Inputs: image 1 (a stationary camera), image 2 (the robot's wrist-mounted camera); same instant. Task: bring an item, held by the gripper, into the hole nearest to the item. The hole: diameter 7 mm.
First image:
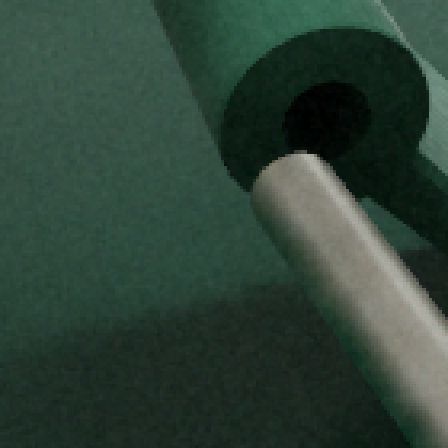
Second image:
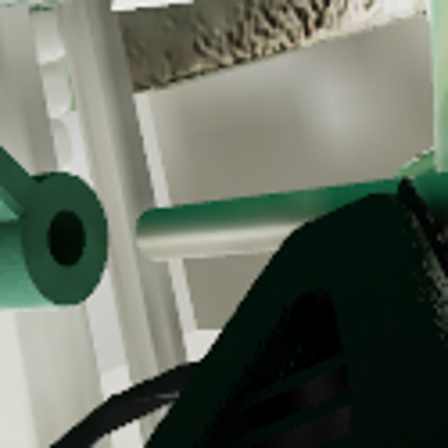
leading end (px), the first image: [287, 185]
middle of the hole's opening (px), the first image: [327, 121]
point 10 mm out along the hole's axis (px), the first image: [366, 194]
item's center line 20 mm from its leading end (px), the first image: [413, 359]
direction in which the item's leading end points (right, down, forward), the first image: [-0.50, -0.49, 0.71]
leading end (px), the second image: [150, 234]
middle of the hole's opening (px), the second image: [66, 238]
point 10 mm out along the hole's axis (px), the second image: [124, 233]
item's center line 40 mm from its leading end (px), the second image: [392, 209]
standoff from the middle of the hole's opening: 0.94 cm
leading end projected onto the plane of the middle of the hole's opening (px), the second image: [97, 239]
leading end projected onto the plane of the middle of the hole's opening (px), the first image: [254, 116]
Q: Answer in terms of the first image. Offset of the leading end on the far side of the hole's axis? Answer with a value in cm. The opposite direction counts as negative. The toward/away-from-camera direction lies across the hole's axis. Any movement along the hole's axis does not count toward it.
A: -0.34
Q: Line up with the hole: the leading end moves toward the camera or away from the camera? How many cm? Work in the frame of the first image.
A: away, 0.34 cm
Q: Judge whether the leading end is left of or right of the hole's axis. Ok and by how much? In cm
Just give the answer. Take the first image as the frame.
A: left, 0.46 cm
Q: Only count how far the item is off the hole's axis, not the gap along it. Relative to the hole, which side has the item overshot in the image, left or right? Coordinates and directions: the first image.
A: Left
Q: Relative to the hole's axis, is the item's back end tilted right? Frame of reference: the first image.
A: yes
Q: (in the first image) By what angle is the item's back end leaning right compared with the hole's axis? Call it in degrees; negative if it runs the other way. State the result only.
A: 6
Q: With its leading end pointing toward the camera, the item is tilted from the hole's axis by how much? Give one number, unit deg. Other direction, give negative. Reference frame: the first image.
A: 5
